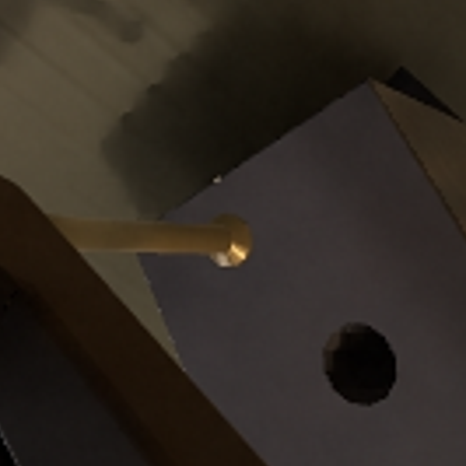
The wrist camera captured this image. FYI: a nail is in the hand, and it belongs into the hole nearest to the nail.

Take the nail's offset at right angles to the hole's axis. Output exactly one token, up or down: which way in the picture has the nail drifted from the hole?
up

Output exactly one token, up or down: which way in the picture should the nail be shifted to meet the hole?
down

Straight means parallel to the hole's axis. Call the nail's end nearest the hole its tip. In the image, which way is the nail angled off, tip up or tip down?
Tip up

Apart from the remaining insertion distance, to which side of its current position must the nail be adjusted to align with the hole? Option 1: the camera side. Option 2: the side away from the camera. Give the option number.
1

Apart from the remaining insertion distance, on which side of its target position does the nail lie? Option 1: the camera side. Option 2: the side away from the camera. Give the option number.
2
